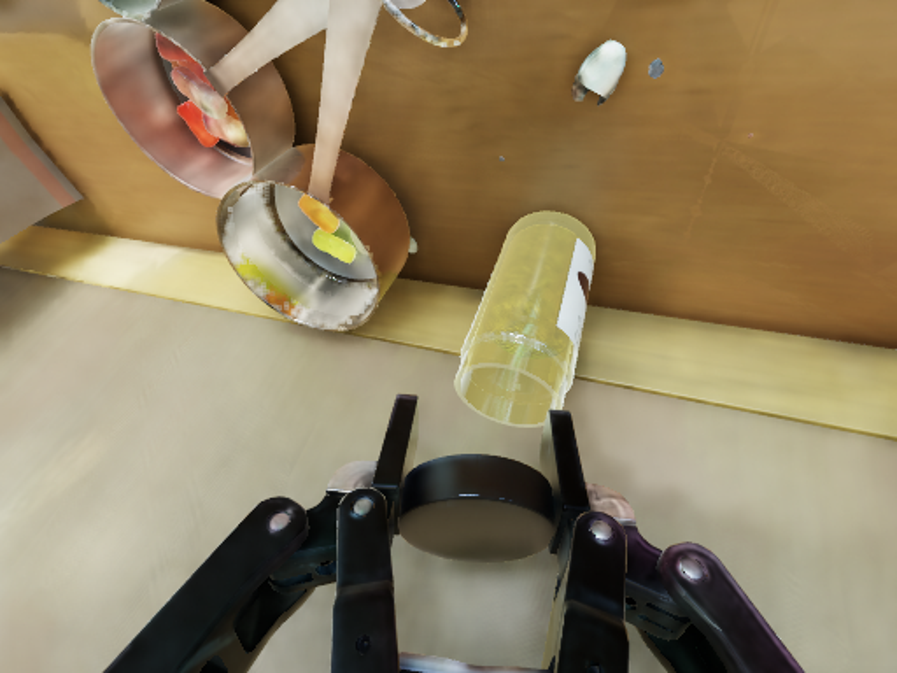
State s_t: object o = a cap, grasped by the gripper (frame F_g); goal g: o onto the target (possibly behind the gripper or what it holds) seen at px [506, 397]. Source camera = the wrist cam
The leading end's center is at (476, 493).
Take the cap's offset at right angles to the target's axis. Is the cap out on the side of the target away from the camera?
No
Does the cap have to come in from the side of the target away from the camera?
No
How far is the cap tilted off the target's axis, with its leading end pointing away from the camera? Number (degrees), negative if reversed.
+8
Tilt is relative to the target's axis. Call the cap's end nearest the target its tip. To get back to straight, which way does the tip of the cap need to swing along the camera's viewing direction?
Toward the camera
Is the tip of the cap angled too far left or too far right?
Too far left
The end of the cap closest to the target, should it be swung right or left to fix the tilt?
It should be swung right.
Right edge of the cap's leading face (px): (549, 500)
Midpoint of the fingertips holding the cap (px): (480, 421)
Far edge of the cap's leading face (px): (469, 524)
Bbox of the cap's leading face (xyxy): [402, 452, 552, 524]
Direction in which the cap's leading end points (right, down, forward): [0.06, -0.69, 0.72]
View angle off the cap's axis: 64 degrees
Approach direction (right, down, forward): [0.32, -0.74, 0.60]
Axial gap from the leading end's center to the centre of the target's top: 36.3 mm
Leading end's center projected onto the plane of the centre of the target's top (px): (505, 393)
